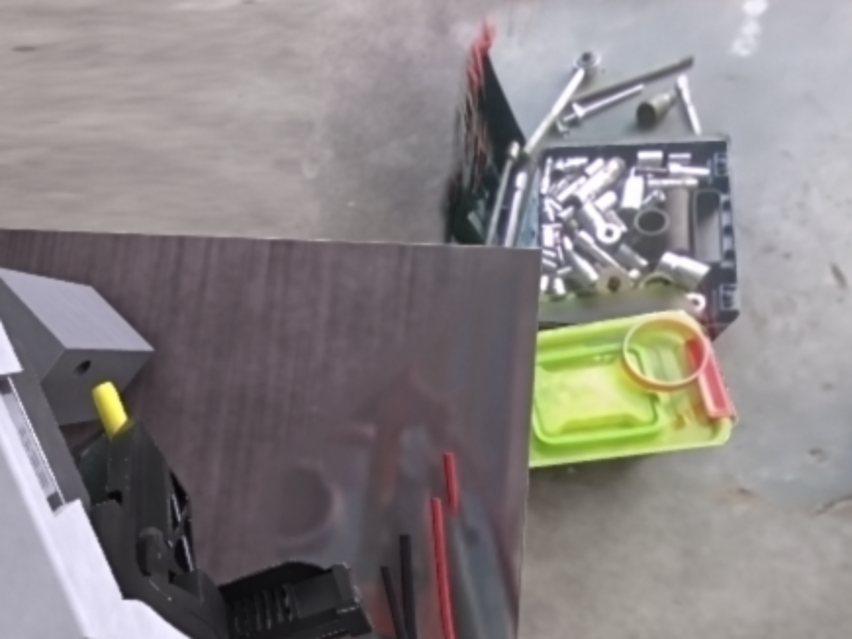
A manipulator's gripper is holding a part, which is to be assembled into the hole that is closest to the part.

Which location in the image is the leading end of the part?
[101, 386]

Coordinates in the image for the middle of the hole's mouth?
[81, 369]

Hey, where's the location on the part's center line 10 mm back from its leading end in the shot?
[111, 412]

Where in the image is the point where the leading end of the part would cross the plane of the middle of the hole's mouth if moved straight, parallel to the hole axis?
[75, 358]

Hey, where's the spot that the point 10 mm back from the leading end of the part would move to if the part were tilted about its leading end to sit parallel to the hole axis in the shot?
[120, 406]

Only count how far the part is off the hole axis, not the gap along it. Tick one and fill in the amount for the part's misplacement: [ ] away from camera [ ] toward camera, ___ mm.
Toward camera, 11.6 mm

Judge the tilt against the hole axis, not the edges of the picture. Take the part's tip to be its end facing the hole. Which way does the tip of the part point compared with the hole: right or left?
Right

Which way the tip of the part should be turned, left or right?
It should be turned to the left.

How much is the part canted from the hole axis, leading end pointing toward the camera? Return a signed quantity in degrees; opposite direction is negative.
10

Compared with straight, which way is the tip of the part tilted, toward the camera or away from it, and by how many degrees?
Toward the camera, 10°
